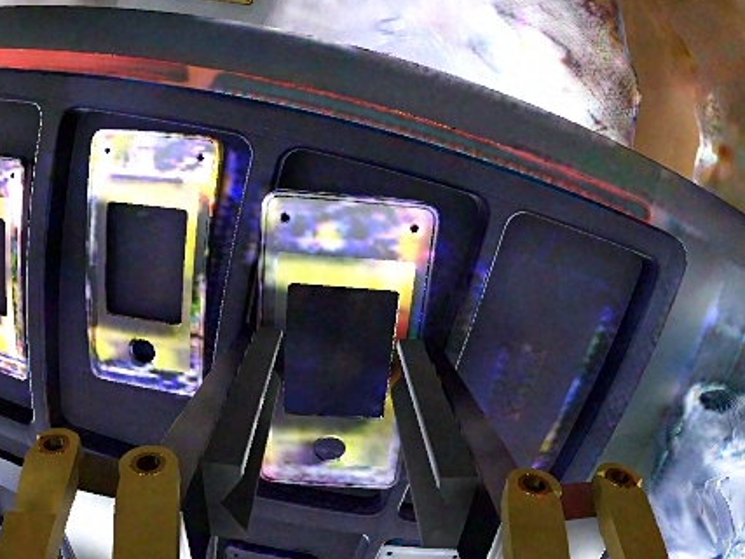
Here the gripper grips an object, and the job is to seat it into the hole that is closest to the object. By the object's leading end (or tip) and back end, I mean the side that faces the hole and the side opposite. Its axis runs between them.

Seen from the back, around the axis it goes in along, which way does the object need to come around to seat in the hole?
Clockwise
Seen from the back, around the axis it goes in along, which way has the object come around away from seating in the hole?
Counterclockwise
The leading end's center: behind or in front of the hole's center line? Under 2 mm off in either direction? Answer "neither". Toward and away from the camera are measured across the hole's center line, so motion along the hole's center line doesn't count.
in front
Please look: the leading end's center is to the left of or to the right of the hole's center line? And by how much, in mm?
0.2 mm right
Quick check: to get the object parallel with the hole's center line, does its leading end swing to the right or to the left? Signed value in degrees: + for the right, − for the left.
0
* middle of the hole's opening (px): [337, 367]
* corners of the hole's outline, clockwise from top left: [280, 139], [497, 200], [380, 519], [216, 488]
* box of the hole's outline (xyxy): [216, 139, 497, 519]
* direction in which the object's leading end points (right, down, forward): [-0.06, -0.30, 0.95]
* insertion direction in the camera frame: [-0.07, -0.31, 0.95]
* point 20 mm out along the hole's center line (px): [337, 393]
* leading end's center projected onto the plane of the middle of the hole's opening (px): [337, 332]
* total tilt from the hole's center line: 1°
